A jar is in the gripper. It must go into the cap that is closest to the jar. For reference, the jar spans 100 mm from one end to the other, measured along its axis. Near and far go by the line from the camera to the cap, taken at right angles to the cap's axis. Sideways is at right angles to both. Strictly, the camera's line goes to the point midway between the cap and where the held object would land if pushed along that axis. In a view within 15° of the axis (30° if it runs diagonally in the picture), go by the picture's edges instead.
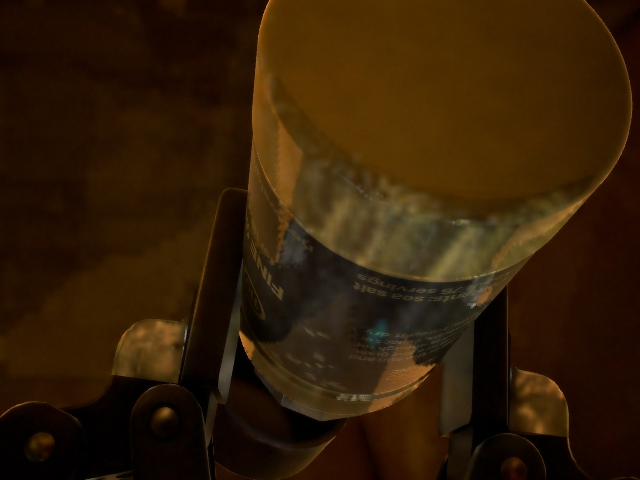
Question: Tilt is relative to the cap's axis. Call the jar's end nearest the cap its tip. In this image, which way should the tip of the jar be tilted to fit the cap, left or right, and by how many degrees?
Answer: Left, 6 degrees
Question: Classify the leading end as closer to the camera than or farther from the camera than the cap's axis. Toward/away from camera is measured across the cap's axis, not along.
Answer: closer
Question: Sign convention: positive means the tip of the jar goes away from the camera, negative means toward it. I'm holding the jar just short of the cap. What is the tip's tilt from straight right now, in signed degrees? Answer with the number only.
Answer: 24
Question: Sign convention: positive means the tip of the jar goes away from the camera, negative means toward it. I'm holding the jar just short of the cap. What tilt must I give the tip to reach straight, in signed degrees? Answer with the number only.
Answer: -24
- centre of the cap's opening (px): [282, 373]
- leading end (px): [327, 342]
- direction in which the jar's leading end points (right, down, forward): [-0.13, 0.47, 0.87]
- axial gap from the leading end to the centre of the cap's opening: 24 mm
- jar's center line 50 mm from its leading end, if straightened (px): [438, 203]
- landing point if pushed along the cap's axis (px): [286, 393]
